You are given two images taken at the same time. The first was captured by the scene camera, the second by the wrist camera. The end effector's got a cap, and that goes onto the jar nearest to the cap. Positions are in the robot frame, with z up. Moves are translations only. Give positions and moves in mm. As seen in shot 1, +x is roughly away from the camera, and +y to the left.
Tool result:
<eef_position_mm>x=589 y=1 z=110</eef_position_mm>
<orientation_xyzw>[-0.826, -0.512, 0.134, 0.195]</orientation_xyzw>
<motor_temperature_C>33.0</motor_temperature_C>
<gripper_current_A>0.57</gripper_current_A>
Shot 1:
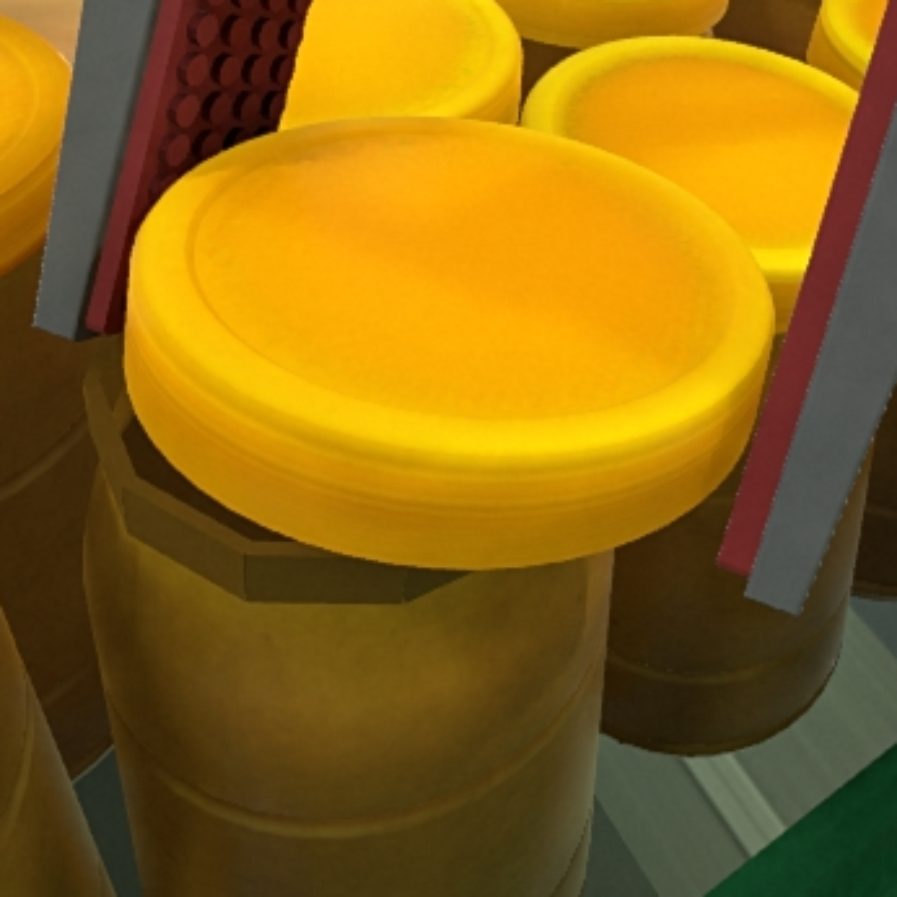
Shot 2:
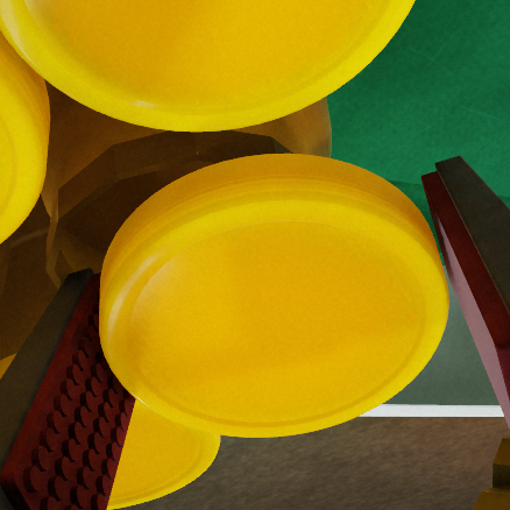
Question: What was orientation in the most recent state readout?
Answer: [-0.826, -0.512, 0.134, 0.195]
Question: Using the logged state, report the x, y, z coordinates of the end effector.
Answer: x=589 y=1 z=110
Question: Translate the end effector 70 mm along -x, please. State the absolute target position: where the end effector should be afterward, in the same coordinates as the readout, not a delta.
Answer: x=519 y=1 z=110
